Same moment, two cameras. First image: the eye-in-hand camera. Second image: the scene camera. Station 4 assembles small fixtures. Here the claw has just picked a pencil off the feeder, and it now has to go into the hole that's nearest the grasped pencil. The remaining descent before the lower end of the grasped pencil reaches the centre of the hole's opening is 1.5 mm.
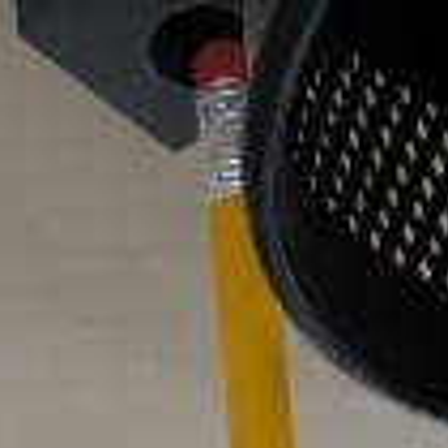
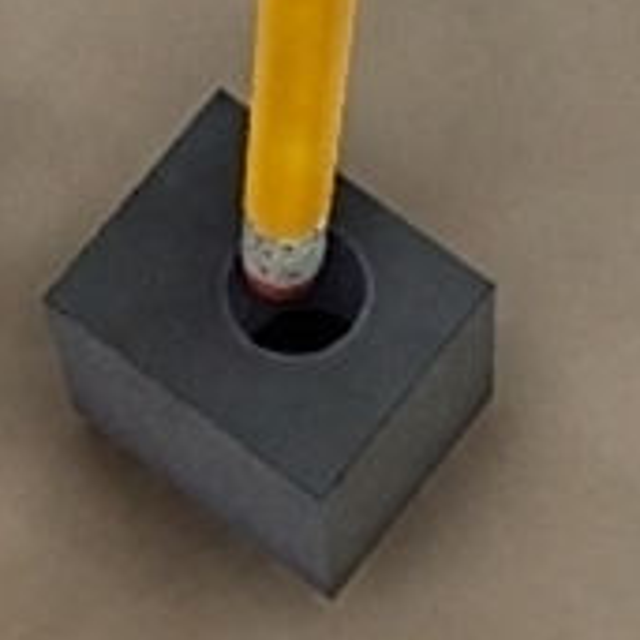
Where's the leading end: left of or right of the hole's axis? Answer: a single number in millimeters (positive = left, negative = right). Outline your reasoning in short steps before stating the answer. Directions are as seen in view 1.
Leading end at (223, 56), hole at (204, 49)
Gap along the axis ≈ 1.5 mm
Pushed straight in, it lands at (222, 42)
Its miss has a component of 18.2 px right
Scale that way ≈ 8.92 px/mm
Offset = 18.2 / 8.92 = 2.0 mm
=> -2.0

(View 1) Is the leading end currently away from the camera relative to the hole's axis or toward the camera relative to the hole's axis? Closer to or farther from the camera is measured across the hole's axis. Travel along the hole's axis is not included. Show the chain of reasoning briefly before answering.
View 1: leading end at (223, 56), hole at (204, 49)
View 2: leading end at (281, 265), hole at (296, 288)
Let g be the gap along the axis, d the offset away from view 1's camera, and s the offset to the right in view 1
s ≈ 2.0 mm
In view 1 it looks 0.7 mm out along the axis: 0.8 g + 0.59 d = 0.7
In view 2 it looks -1.1 mm across the axis (right is positive): 0.98 d - 0.19 s = -1.1
Solving: g = 1.4 mm, d = -0.7 mm
=> Toward

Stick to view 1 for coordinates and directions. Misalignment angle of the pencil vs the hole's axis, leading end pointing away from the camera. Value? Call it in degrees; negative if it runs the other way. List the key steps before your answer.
If it were straight, the pencil would be seen about 54° from end-on
It's seen about 58° from end-on
Its back end leans 58 - 54 = 4° away from the camera, so its leading end points toward the camera
=> -4
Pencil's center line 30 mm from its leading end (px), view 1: (251, 332)
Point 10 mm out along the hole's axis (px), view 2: (292, 253)
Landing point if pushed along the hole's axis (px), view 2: (281, 271)

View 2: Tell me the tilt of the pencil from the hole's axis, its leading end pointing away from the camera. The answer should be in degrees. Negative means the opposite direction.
0
